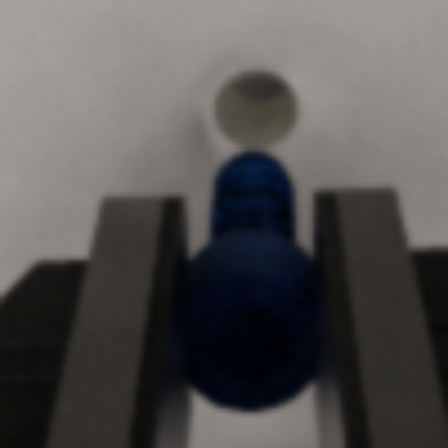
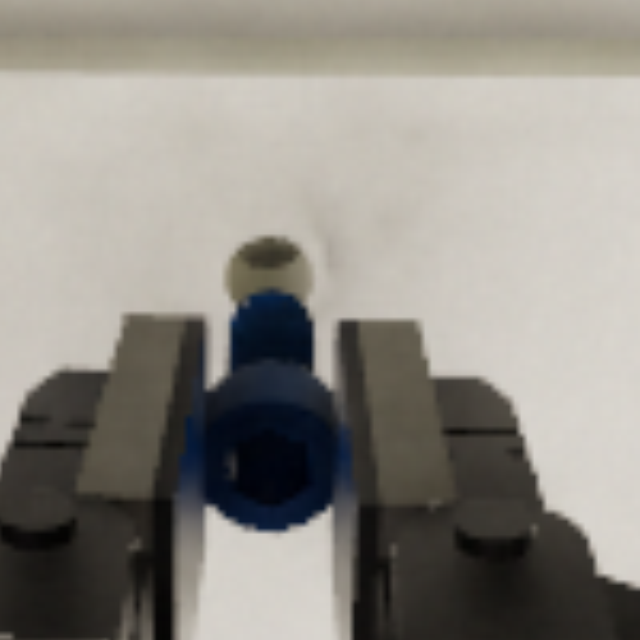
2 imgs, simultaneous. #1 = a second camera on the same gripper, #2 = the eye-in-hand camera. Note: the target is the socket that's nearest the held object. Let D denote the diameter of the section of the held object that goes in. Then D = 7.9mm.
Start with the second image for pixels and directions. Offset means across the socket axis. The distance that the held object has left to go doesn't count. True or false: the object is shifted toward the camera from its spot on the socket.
True

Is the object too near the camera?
Yes

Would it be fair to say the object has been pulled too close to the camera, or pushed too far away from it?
pulled
